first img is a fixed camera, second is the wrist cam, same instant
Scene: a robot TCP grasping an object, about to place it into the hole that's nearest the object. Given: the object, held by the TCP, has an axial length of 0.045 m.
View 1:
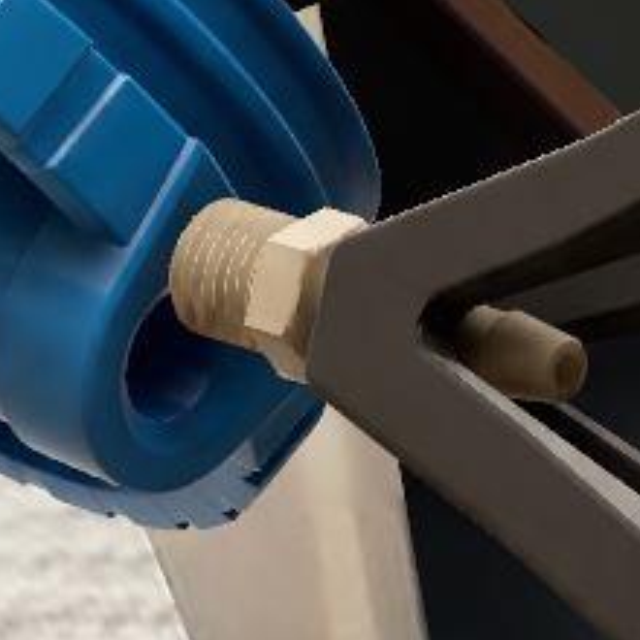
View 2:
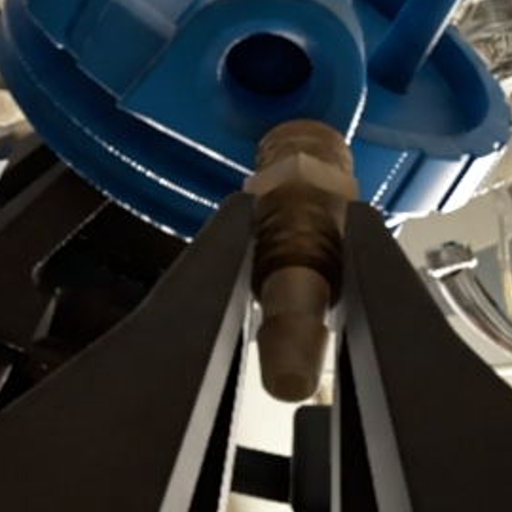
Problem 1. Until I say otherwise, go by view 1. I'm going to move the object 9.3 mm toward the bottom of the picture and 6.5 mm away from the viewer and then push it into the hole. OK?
No. Swing the object's back end 3.8° toward the bottom of the picture, pivoting on its leading end. Then make that move, and slide it straight in.
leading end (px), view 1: [212, 265]
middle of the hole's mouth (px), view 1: [190, 359]
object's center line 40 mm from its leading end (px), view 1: [531, 360]
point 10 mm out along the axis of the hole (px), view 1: [263, 390]
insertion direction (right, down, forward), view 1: [-0.72, -0.30, 0.63]
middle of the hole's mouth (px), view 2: [265, 83]
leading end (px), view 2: [304, 158]
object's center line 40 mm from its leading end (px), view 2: [292, 356]
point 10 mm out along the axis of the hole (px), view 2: [261, 114]
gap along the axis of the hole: 3.6 mm
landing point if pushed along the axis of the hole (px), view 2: [305, 146]
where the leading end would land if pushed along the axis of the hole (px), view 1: [186, 254]
